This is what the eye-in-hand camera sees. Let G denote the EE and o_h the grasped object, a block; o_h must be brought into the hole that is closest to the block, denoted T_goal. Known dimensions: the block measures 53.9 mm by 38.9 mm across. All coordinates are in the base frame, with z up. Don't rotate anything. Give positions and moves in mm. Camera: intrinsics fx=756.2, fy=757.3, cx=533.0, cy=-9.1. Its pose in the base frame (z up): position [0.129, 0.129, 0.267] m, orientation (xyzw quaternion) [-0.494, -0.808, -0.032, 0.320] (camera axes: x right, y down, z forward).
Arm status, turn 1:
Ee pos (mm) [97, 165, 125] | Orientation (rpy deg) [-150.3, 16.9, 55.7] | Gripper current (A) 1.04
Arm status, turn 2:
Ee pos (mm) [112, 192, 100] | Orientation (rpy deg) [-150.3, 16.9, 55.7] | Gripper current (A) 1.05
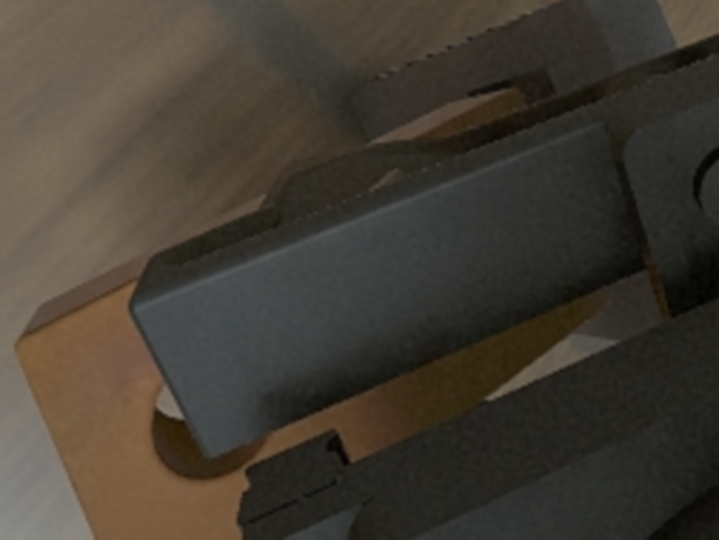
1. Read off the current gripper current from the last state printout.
1.05 A
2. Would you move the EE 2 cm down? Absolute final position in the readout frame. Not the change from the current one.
[112, 192, 80]
